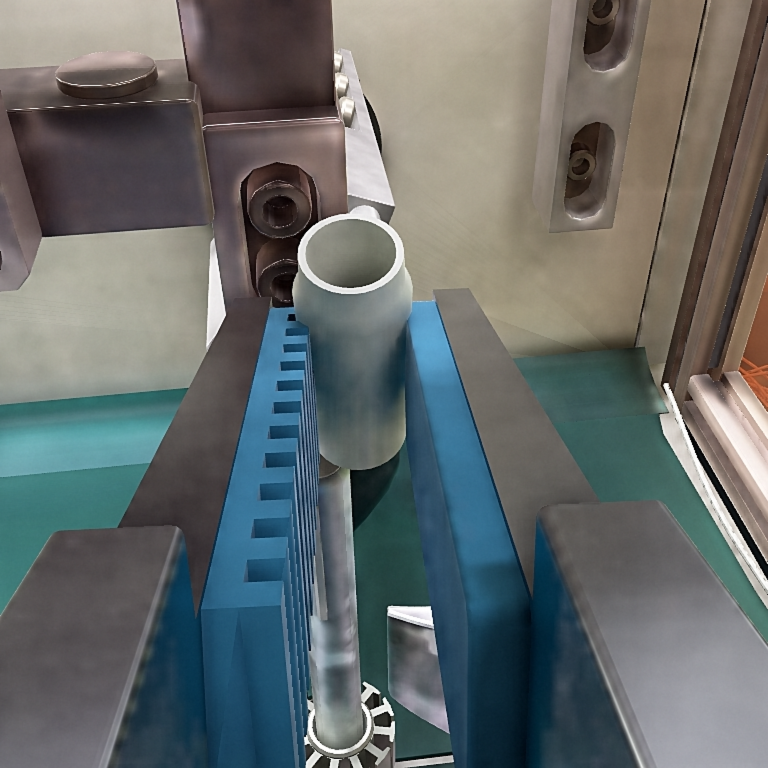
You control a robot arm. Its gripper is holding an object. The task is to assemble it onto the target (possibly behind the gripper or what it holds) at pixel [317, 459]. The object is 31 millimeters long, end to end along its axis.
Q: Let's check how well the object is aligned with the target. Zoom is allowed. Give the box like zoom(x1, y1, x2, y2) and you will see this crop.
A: zoom(190, 50, 630, 490)
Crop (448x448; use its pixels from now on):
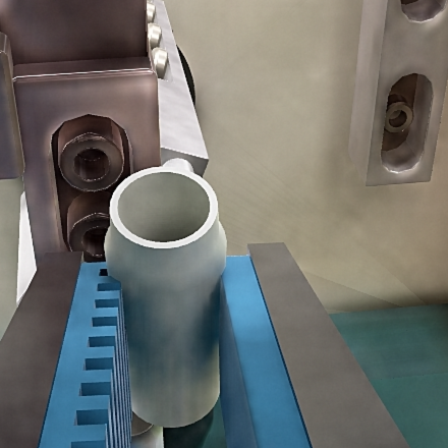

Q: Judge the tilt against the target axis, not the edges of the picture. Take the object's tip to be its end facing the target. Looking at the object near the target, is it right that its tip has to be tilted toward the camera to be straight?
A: Yes
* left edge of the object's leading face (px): (123, 389)
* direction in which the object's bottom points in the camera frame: [0.00, 0.54, 0.84]

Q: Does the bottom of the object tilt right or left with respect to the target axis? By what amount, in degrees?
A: 1° right

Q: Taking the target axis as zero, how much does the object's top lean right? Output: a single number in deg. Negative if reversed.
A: -1
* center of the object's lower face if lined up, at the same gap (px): (127, 390)
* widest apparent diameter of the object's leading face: 97 px
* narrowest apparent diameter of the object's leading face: 84 px
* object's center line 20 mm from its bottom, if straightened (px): (165, 237)
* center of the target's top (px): (130, 417)
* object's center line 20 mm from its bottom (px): (167, 280)
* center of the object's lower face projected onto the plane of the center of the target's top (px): (173, 413)
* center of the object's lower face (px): (171, 386)
